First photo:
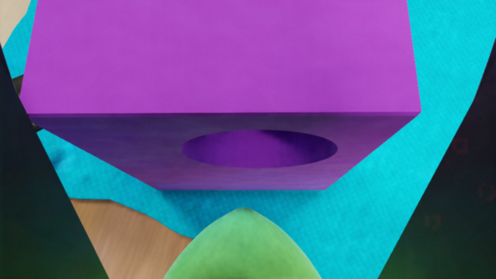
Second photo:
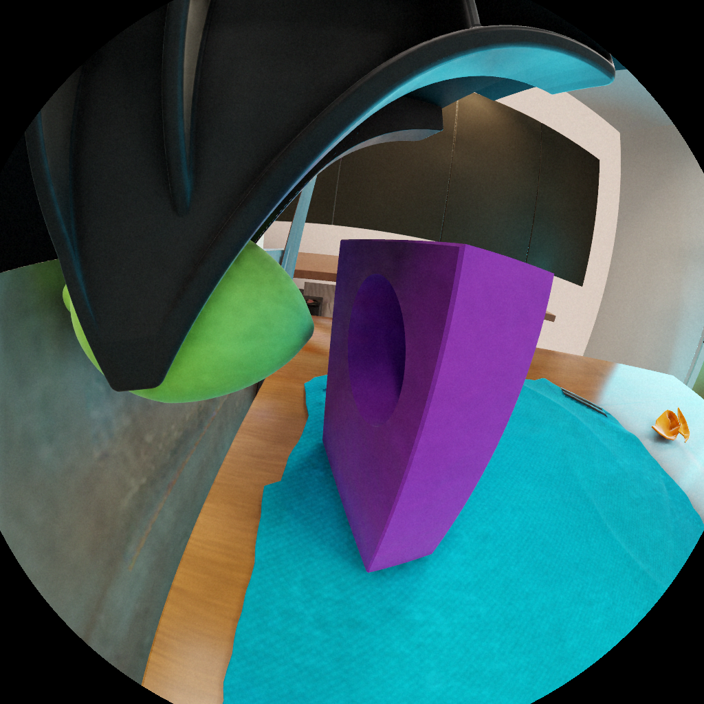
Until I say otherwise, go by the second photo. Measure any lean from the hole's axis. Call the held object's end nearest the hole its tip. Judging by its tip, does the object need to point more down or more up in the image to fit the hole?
up

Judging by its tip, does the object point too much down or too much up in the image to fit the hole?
down

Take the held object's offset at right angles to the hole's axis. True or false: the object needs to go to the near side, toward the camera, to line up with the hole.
True

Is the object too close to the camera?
No.

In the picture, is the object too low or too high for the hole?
It's too high in the picture.

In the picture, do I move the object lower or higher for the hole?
Move it lower in the picture.

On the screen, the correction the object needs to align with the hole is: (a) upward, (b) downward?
(b) downward

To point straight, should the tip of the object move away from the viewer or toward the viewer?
toward

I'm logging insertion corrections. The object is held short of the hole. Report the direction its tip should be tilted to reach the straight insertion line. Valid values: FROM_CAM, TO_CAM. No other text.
TO_CAM

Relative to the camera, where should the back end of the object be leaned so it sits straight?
Away from the camera
